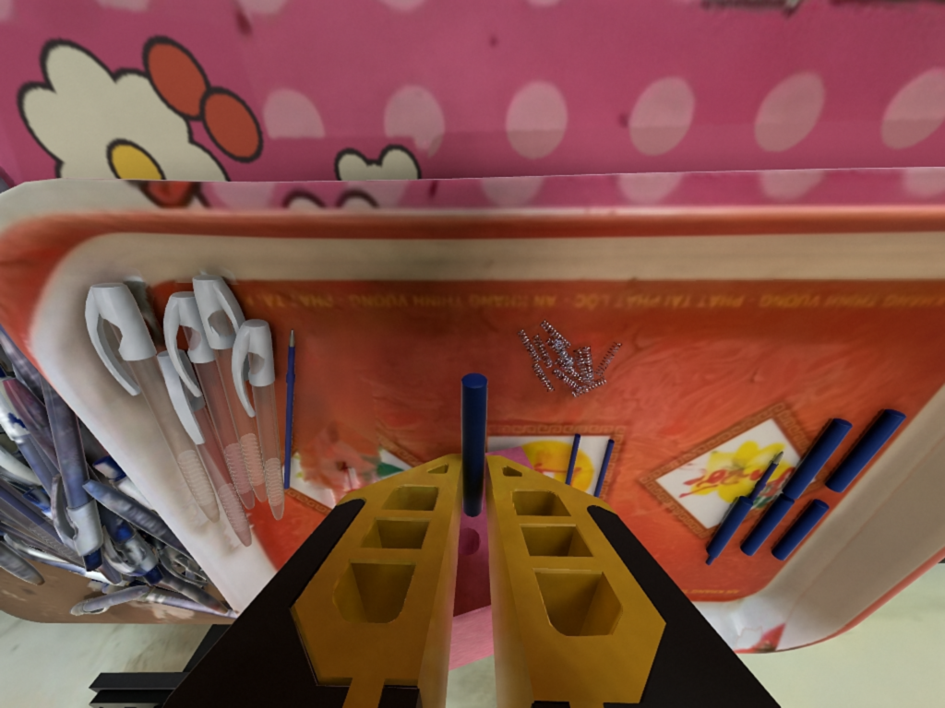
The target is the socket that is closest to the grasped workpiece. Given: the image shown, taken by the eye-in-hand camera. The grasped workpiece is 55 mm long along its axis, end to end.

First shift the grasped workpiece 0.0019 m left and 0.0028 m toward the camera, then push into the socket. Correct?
No. That move goes the wrong way. Tilt the grasped workpiece's back end 4 deg away from the camera, pivoting on its leading end. Shift the grasped workpiece 0.0019 m left and 0.0028 m away from the camera. Then guide it straight in.
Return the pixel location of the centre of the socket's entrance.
[467, 541]
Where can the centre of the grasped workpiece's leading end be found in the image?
[472, 508]
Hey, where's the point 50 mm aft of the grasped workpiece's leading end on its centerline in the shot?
[474, 394]
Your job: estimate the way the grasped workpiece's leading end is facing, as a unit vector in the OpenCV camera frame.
[-0.01, 0.86, 0.51]
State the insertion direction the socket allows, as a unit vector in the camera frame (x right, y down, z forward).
[-0.01, 0.89, 0.45]
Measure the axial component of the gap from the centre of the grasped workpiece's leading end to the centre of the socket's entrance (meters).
0.0242 m
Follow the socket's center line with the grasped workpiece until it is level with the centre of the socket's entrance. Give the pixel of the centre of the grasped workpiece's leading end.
[472, 548]
